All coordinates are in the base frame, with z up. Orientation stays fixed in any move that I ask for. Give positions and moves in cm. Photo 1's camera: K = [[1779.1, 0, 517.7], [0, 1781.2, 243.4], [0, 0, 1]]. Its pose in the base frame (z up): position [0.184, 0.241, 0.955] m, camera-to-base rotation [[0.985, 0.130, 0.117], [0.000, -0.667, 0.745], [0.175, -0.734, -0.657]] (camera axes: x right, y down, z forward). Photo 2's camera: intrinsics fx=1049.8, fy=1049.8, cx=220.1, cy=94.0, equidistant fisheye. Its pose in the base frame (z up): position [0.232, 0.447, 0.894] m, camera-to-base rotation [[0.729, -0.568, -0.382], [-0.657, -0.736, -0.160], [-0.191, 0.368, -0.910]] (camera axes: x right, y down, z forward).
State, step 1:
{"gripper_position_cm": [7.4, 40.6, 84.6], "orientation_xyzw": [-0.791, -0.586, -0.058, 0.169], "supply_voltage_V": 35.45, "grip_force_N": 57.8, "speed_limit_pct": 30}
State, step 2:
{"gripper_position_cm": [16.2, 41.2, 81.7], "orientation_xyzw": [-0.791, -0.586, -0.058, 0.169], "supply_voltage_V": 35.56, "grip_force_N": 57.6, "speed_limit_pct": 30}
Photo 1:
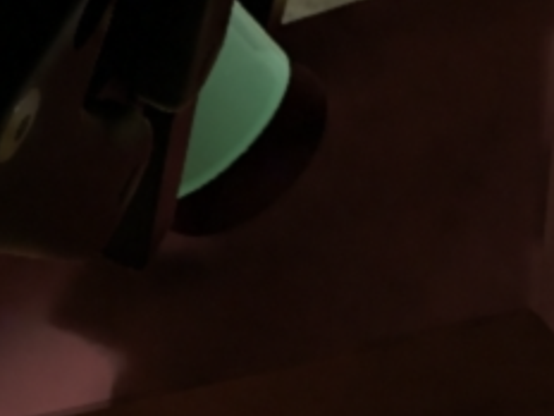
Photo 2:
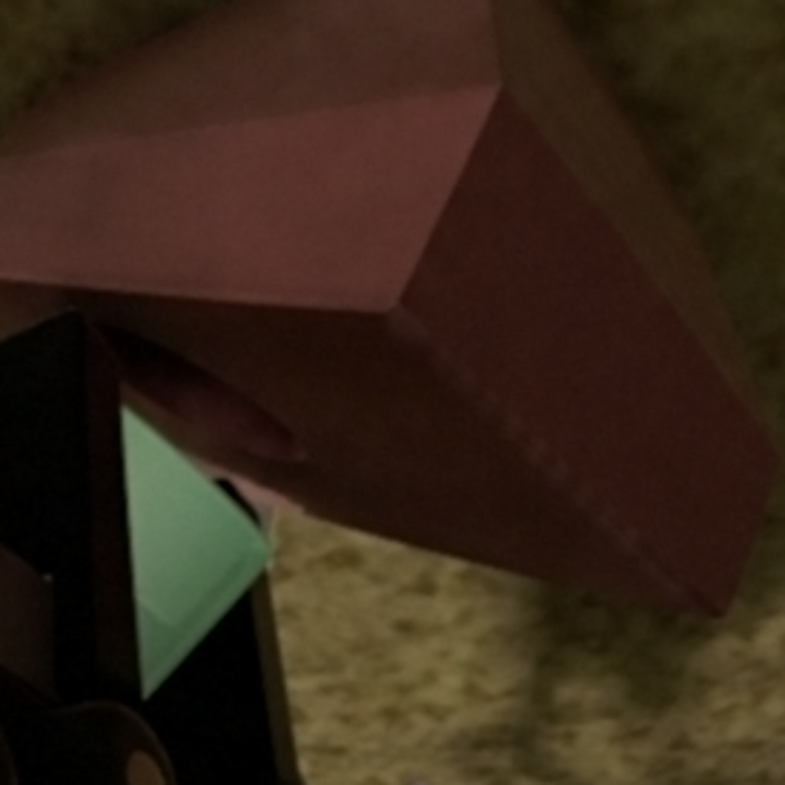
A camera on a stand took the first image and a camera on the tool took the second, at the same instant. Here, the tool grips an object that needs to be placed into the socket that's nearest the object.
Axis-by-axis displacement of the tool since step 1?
[8.8, 0.6, -2.9]
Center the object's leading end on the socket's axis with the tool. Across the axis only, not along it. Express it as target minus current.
[-0.1, 0.3, -0.1]
